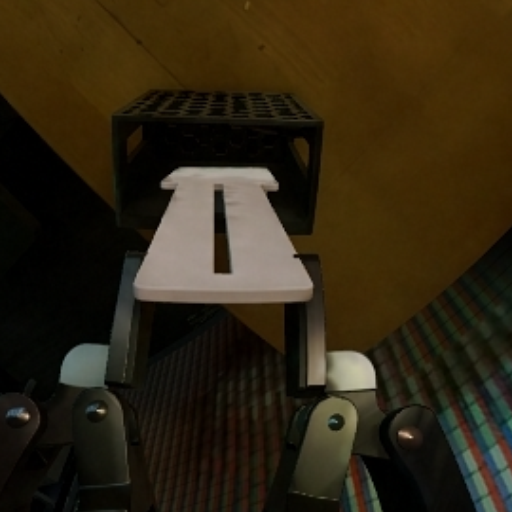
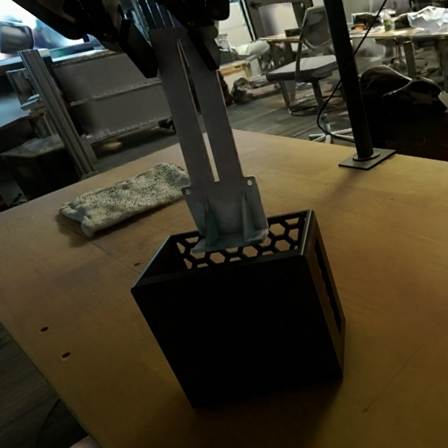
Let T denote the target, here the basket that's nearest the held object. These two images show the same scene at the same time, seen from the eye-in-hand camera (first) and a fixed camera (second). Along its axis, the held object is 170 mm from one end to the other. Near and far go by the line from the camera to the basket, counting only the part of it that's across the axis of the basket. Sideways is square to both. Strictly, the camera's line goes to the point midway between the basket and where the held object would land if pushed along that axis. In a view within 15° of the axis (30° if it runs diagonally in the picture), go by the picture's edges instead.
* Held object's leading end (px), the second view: (232, 242)

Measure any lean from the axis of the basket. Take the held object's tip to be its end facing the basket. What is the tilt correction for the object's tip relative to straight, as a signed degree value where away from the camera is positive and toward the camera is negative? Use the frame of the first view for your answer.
-10°
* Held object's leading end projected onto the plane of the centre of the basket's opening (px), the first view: (223, 187)
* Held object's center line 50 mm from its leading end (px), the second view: (217, 184)
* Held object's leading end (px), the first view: (222, 189)
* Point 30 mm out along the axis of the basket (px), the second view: (218, 211)
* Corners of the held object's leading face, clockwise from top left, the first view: (179, 166), (267, 167), (265, 211), (179, 210)
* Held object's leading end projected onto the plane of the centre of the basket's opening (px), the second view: (234, 246)
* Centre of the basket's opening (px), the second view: (231, 242)
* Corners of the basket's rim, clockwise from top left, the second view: (170, 236), (307, 211), (299, 248), (141, 278)

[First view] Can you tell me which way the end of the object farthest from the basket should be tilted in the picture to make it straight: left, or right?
Left

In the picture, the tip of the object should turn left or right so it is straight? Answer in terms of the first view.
right

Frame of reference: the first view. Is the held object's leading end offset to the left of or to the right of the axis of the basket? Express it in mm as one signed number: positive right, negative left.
5.9

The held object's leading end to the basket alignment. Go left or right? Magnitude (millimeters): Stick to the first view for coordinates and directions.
Left, 5.9 mm

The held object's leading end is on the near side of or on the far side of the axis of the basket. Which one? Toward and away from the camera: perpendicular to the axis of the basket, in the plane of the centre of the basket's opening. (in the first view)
Far side
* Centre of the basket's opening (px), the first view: (215, 173)

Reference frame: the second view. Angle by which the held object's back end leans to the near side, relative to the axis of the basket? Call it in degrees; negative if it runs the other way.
-8
